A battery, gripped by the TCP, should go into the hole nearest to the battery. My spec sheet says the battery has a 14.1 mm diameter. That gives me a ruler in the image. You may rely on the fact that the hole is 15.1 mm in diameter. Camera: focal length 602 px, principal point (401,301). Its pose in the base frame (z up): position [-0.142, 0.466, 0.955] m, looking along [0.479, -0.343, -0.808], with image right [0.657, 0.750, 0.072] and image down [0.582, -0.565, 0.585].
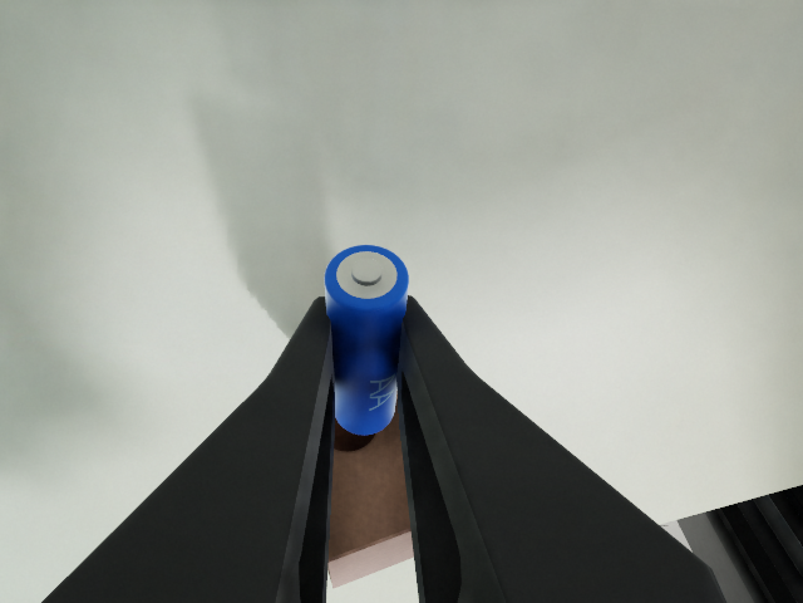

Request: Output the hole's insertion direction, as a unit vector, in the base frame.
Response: [0.69, -0.65, -0.33]

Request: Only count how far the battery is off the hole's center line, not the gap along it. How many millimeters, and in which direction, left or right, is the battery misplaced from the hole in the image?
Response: 4 mm, right

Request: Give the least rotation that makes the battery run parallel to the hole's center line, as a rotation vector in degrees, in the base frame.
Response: [1, 1, 0]

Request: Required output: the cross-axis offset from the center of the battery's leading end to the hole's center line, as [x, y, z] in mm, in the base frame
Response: [-3.2, -2.4, -1.9]

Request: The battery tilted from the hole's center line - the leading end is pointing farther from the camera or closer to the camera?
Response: closer

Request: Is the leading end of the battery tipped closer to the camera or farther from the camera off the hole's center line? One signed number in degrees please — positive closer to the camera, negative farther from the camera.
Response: 1.8

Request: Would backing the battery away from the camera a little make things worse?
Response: No

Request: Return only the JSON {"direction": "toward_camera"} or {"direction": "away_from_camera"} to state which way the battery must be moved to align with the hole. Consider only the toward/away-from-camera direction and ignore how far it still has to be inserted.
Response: {"direction": "away_from_camera"}

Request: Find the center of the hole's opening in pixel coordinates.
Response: (347,422)

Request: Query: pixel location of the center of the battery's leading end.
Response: (364,408)

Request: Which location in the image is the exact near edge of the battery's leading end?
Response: (364,437)

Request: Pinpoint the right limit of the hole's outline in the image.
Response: (378,421)

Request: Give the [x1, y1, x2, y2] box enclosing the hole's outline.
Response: [317, 395, 377, 451]

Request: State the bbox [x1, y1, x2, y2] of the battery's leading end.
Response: [333, 381, 394, 437]

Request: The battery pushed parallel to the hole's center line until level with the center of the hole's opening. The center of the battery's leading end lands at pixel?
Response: (363,429)

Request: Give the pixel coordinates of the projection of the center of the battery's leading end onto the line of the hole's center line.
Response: (347,400)
